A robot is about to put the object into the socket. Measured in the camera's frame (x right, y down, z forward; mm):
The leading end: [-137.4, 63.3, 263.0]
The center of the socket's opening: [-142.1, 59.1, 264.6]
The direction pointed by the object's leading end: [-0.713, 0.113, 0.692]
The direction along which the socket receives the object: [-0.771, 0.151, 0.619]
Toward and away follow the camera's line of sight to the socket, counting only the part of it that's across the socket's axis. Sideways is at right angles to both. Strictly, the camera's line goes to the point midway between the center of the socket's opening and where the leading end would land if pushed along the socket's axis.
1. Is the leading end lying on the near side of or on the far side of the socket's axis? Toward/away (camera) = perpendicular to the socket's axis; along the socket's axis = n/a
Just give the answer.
Far side

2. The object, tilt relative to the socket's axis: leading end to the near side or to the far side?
Far side

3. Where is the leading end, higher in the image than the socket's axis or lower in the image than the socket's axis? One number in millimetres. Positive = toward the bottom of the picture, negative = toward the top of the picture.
4.5

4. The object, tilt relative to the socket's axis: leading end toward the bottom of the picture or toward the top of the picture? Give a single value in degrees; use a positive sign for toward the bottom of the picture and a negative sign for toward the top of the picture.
-3
